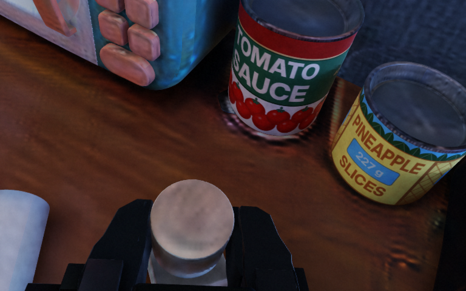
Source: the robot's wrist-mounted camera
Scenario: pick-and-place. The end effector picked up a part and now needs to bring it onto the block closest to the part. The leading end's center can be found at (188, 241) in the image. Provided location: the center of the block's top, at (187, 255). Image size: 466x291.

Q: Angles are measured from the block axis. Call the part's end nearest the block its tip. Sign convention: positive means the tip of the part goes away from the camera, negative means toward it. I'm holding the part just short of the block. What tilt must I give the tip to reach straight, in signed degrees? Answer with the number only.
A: -5
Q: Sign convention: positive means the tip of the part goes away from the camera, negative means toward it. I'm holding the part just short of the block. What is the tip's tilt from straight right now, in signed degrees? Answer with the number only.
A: 5
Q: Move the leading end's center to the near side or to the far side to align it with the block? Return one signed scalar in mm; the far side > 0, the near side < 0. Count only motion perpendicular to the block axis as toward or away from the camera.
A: -2.0
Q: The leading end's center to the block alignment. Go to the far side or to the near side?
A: Near side
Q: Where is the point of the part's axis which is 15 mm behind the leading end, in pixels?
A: (190, 230)
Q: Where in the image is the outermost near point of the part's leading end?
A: (184, 278)
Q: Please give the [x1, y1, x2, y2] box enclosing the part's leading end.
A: [152, 208, 223, 278]
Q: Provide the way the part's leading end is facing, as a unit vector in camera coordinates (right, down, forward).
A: [-0.15, 0.50, 0.85]
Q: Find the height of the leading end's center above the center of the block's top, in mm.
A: 10.8
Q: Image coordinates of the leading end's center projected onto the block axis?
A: (188, 246)
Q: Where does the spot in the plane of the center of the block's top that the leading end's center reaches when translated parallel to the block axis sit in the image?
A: (187, 251)
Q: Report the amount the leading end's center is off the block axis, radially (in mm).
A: 2.0
